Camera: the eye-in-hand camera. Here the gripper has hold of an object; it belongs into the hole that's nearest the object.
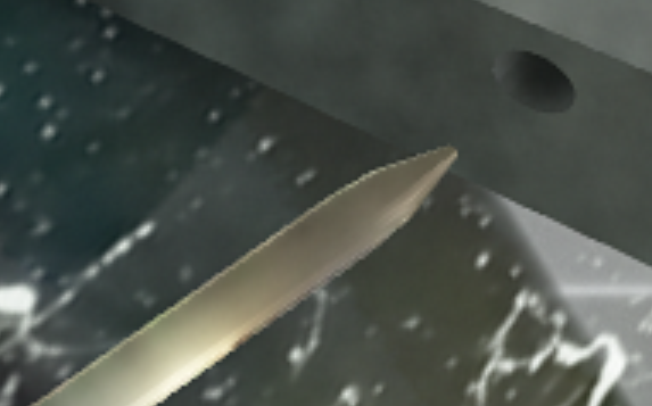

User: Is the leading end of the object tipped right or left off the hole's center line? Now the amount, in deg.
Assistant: 12° right
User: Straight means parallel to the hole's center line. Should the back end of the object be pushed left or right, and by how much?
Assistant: Right, 12°
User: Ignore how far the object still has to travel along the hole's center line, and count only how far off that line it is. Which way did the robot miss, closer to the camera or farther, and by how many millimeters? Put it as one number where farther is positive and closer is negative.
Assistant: +4.9 mm
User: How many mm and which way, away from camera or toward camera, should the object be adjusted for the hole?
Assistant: 4.9 mm toward the camera.
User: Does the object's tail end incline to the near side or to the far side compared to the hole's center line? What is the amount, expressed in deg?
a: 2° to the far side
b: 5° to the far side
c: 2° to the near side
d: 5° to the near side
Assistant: c
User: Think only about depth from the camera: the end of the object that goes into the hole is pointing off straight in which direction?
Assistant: Away from the camera
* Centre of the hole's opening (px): (533, 82)
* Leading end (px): (452, 151)
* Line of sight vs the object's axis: 58°
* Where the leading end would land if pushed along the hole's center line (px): (495, 102)
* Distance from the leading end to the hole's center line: 5.0 mm
